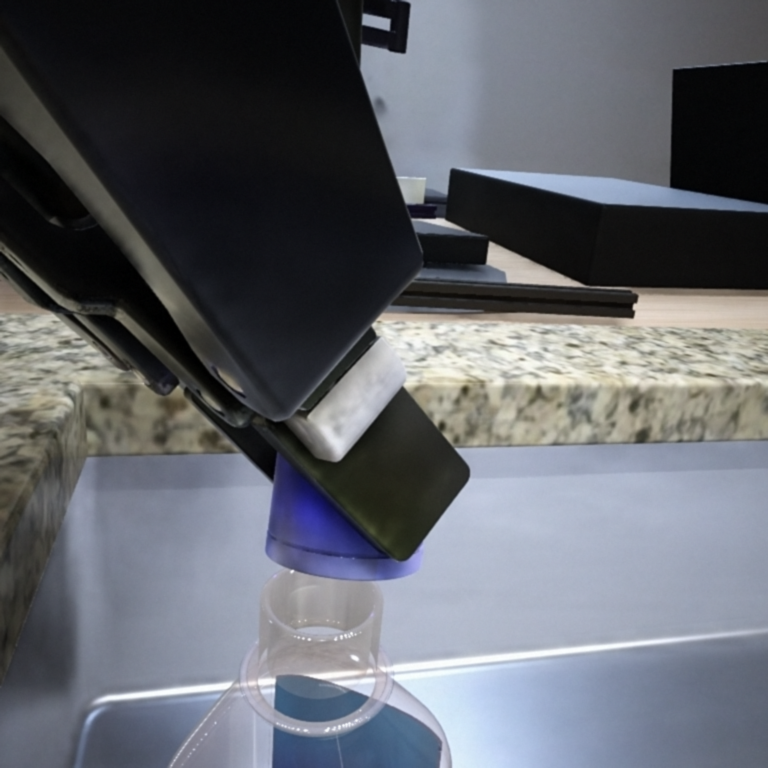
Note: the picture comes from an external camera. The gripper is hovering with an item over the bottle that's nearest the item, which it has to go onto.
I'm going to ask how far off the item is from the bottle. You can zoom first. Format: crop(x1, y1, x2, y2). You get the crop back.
crop(190, 458, 500, 768)
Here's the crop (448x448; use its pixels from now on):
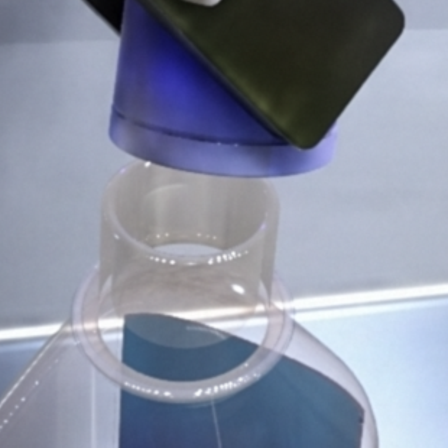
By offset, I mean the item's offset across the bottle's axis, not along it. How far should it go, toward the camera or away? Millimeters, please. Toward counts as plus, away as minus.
-2 mm
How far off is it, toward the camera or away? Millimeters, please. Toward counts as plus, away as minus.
+2 mm
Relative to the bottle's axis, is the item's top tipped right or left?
Right
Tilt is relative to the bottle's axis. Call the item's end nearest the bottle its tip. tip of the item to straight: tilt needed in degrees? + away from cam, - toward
+20°
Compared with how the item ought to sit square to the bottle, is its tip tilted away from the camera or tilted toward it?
Toward it
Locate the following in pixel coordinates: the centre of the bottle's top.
(191, 201)
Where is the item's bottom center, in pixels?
(221, 143)
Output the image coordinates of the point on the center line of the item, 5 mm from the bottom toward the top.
(225, 106)
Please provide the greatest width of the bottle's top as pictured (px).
178 px
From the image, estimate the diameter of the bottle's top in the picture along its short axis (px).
117 px
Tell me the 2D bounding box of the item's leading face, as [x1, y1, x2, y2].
[108, 113, 334, 178]
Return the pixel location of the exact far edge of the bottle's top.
(195, 147)
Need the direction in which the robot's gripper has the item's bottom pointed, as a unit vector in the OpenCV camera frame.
[-0.11, 0.99, 0.01]
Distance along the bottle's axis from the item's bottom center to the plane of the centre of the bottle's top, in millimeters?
12 mm
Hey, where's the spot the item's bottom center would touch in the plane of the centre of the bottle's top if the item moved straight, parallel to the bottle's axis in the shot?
(216, 212)
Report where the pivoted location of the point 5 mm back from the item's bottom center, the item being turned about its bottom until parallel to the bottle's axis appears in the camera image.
(224, 111)
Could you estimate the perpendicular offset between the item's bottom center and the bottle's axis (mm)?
4 mm
